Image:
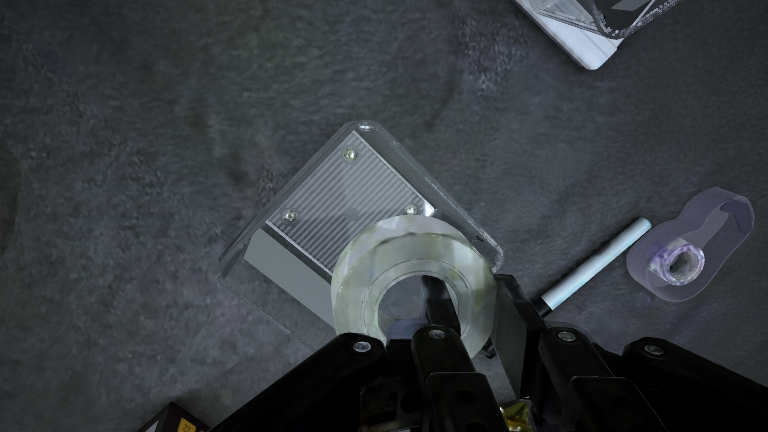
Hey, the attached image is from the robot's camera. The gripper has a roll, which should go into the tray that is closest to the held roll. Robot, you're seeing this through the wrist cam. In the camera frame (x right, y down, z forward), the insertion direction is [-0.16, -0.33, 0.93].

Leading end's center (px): (407, 286)
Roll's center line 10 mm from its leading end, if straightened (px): (413, 299)
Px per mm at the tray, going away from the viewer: 2.0
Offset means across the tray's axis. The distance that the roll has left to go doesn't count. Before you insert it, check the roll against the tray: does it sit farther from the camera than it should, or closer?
Closer
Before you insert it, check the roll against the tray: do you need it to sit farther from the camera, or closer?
Farther
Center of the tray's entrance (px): (366, 265)
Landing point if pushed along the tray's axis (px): (383, 231)
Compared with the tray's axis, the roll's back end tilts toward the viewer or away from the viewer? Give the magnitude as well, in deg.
1.4° toward
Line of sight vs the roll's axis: 28.2°
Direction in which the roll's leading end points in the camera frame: [-0.15, -0.31, 0.94]
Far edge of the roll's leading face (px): (428, 347)
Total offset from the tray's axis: 19 mm
